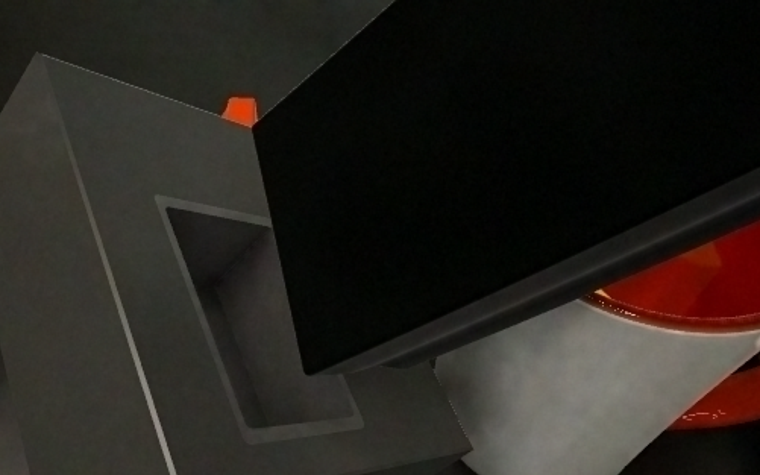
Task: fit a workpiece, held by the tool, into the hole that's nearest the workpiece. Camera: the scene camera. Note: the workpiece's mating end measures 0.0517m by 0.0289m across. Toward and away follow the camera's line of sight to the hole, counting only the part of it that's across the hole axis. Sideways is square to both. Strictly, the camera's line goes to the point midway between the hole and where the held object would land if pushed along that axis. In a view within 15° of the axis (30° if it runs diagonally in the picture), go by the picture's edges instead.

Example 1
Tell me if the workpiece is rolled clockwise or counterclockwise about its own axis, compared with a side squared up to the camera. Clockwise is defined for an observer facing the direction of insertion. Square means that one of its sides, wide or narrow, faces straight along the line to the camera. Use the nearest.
Clockwise
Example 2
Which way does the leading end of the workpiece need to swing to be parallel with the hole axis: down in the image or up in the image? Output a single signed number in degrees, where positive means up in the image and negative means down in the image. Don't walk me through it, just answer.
-9.0
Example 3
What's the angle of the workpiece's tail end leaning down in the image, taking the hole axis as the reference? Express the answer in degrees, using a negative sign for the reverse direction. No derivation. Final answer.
9.0
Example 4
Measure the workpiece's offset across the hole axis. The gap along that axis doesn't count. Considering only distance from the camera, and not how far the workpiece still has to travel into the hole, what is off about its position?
It is too far from the camera
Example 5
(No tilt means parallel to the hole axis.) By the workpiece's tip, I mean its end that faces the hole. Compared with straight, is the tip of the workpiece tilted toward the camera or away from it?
The tip is tilted 11.6° away from the camera.
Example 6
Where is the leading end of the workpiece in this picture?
[329, 252]
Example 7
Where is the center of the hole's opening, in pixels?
[261, 312]
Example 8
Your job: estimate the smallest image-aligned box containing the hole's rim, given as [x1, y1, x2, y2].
[163, 205, 356, 429]
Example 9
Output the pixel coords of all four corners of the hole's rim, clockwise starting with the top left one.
[163, 205], [271, 227], [356, 417], [247, 429]
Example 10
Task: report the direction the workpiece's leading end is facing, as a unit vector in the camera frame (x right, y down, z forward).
[-0.72, 0.35, 0.60]
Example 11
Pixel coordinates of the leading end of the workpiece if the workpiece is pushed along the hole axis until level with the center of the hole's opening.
[270, 308]
